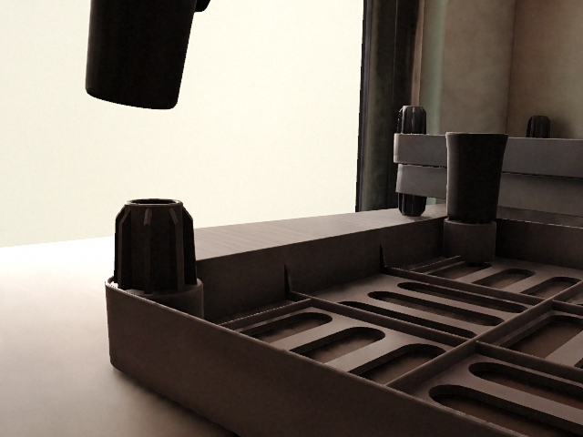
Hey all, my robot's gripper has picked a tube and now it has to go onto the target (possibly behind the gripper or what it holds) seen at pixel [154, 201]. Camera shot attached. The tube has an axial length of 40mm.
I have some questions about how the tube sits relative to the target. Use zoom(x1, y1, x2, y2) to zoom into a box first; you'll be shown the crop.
zoom(0, 0, 280, 280)
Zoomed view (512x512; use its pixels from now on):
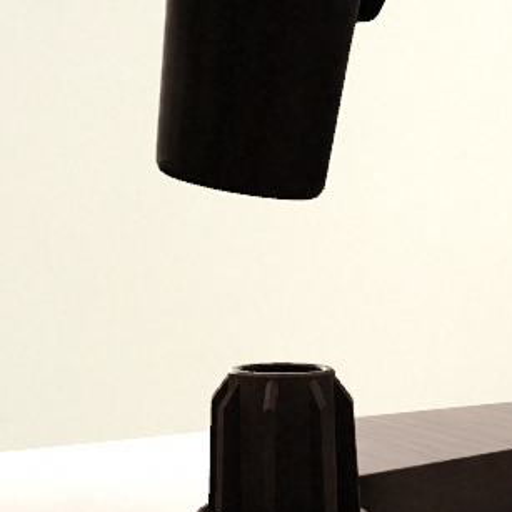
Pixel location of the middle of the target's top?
x=283, y=367
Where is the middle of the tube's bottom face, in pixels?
x=240, y=184
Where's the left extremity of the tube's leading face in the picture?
x=153, y=169
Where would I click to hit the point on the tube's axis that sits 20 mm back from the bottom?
x=259, y=34
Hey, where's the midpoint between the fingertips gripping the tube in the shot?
x=263, y=4
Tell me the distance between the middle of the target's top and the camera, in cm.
15.2 cm
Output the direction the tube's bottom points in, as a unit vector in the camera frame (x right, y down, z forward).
[-0.20, 0.94, 0.27]
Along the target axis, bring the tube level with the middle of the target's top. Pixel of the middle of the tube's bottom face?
x=243, y=363
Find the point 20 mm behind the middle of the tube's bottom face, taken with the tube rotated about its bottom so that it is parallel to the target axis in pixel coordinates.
x=237, y=33
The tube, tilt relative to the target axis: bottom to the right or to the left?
left
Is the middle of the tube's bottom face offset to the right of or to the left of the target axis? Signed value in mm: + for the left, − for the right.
5.4
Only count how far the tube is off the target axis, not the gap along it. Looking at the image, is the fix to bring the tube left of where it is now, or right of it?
The fix is to bring it right.
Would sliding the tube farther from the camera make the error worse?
Yes
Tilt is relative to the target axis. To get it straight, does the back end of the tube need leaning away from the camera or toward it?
Away from the camera
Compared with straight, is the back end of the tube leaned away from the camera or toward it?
Toward the camera
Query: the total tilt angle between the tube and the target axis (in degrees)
13 degrees
